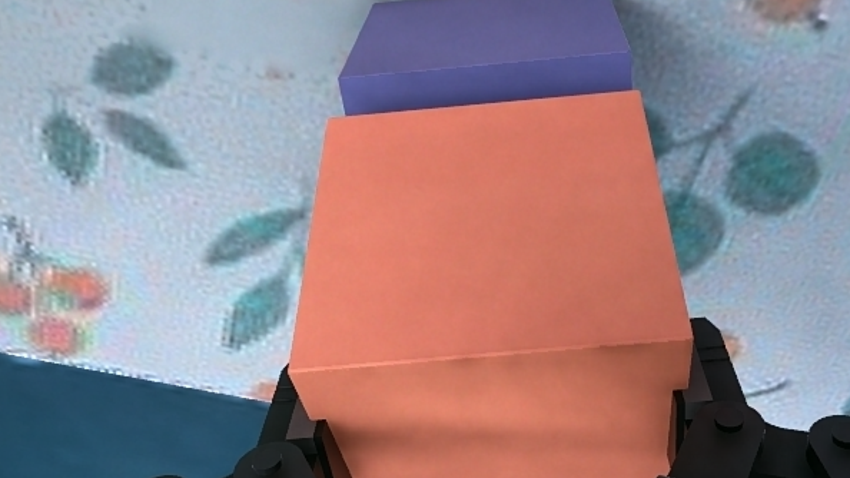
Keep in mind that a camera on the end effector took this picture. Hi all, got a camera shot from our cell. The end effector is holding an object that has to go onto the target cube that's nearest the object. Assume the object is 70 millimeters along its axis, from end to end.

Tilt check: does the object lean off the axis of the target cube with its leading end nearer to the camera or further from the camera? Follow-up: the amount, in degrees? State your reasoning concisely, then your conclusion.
If it were straight, the object would be seen about 28° from end-on
It's seen about 44° from end-on
Its tail end leans 44 - 28 = 16° further from the camera, so its leading end points nearer to the camera
So: Nearer, 16°
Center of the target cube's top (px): (498, 197)
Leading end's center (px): (498, 215)
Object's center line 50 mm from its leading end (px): (504, 377)
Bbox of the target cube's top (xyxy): [336, 49, 637, 321]
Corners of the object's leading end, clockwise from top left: (326, 116), (639, 88), (634, 294), (387, 315)
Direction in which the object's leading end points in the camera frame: [-0.05, -0.76, 0.65]
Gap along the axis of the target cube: 10.1 mm
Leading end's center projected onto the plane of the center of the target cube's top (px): (498, 198)
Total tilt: 17°
